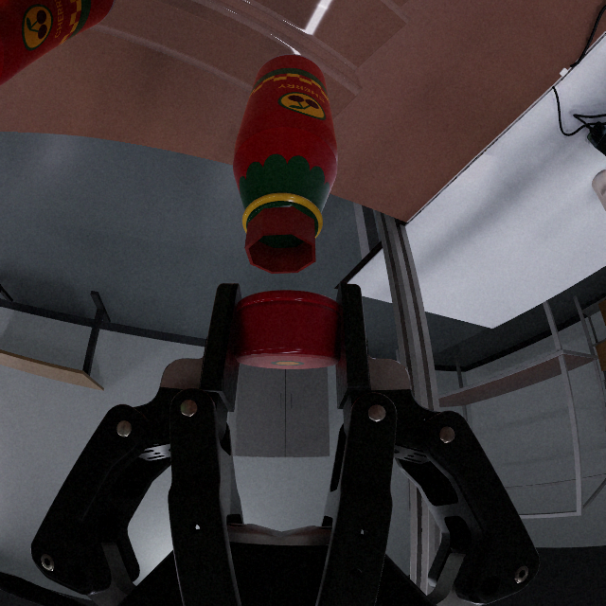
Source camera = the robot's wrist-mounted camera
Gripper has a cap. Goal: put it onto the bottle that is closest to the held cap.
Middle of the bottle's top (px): [281, 254]
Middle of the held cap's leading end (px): [288, 308]
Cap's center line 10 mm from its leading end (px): [287, 336]
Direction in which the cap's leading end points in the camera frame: [0.00, -0.94, 0.33]
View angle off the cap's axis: 72 degrees
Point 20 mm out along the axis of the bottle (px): [279, 297]
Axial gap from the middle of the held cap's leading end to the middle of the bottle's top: 29 mm
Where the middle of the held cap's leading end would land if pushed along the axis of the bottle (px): [289, 242]
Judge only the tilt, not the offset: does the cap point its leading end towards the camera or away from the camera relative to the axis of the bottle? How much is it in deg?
8 degrees towards
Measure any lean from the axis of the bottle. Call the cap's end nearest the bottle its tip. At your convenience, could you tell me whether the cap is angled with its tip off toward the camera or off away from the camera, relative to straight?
Toward
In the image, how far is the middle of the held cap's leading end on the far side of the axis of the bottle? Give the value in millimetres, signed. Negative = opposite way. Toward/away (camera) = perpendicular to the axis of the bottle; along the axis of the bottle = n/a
-8
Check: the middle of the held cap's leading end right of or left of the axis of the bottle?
Right
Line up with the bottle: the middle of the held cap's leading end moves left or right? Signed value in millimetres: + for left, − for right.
+3
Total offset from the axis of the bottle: 9 mm
